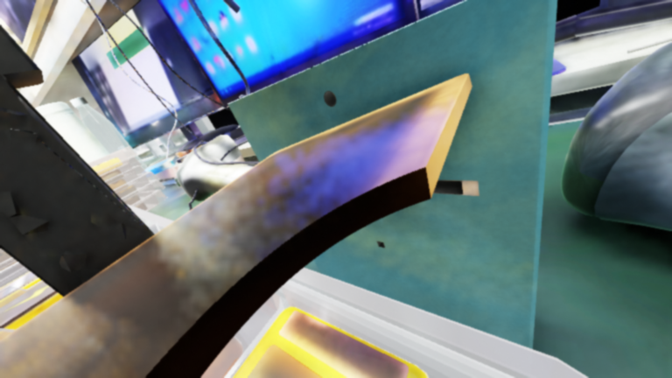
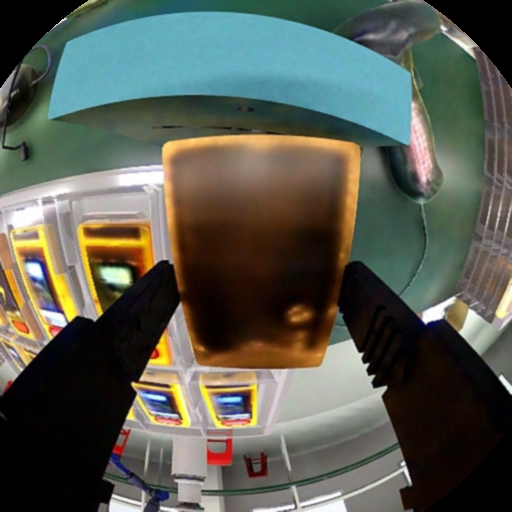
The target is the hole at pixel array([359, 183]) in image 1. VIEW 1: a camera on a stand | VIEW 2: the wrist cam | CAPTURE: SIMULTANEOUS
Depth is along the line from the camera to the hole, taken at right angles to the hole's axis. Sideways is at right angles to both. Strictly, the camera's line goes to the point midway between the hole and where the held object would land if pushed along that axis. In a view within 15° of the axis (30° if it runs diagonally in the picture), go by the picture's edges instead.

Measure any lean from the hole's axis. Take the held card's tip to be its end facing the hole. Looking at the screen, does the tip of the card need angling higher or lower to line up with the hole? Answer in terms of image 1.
Lower

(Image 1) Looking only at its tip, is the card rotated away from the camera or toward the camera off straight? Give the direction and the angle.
Away from the camera, 5.2°

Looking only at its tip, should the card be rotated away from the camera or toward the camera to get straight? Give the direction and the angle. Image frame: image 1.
Toward the camera, 5.2°

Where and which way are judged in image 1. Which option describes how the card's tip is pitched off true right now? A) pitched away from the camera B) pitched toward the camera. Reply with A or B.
A

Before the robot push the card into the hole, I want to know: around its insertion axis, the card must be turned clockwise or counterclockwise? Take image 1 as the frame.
Clockwise

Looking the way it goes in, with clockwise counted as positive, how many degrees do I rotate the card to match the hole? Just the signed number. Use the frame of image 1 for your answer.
+8.6

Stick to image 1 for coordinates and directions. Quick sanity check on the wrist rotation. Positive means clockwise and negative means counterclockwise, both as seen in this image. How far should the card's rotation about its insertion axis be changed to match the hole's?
8.6°

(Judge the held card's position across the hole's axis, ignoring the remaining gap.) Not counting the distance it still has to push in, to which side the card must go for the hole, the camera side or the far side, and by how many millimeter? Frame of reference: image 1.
To the far side, 14.1 mm.

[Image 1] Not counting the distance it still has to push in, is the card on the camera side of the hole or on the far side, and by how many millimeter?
On the camera side, 14.1 mm.

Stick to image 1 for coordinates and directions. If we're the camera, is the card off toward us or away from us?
toward us

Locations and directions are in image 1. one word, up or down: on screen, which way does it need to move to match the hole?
down

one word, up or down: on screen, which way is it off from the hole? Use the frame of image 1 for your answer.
up
